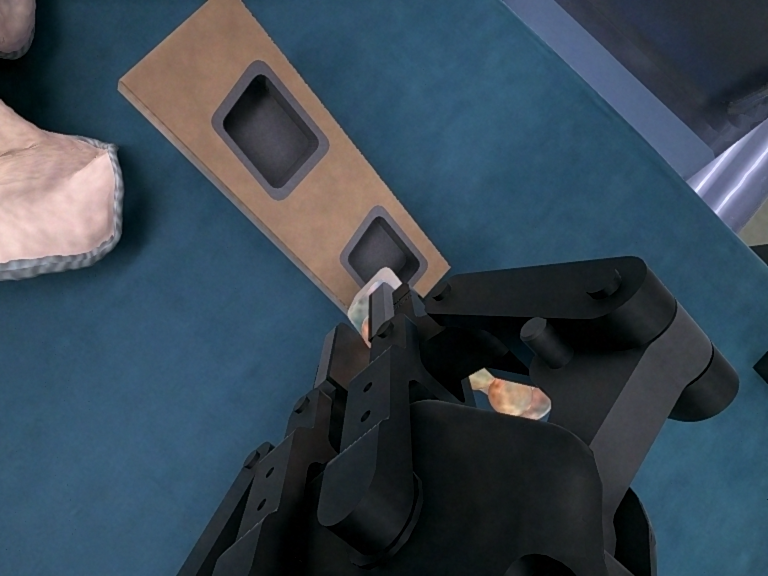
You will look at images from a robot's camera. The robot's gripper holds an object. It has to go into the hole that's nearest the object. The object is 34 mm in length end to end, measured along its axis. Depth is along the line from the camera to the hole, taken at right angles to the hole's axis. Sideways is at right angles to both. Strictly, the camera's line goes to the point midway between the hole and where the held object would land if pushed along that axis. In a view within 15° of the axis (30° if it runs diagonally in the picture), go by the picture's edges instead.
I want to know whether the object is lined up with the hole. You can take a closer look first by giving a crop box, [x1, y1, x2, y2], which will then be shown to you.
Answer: [260, 190, 510, 440]
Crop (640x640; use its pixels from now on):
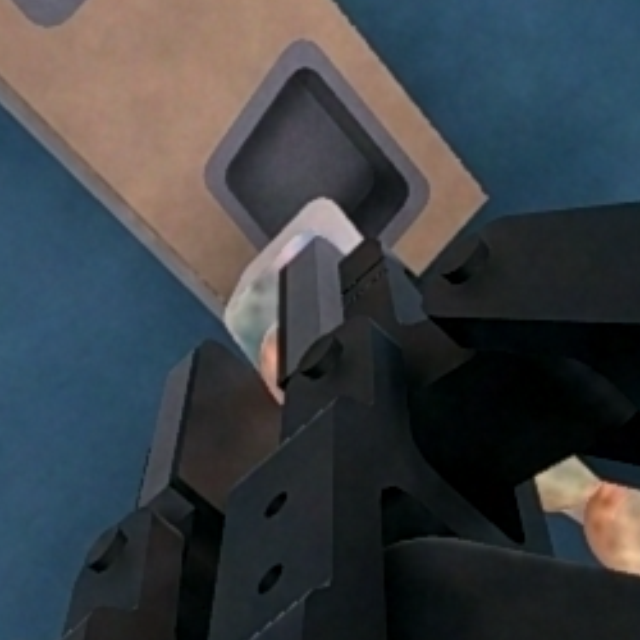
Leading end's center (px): [329, 300]
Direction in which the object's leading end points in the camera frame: [0.09, -0.28, 0.95]
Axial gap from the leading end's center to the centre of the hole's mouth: 10.9 mm
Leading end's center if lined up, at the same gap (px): [347, 198]
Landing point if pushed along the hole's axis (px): [298, 282]
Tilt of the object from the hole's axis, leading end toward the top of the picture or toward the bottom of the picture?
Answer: Up
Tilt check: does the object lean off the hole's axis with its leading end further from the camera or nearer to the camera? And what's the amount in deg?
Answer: Further, 28°
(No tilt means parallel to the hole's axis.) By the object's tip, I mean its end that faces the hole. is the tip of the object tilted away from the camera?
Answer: yes
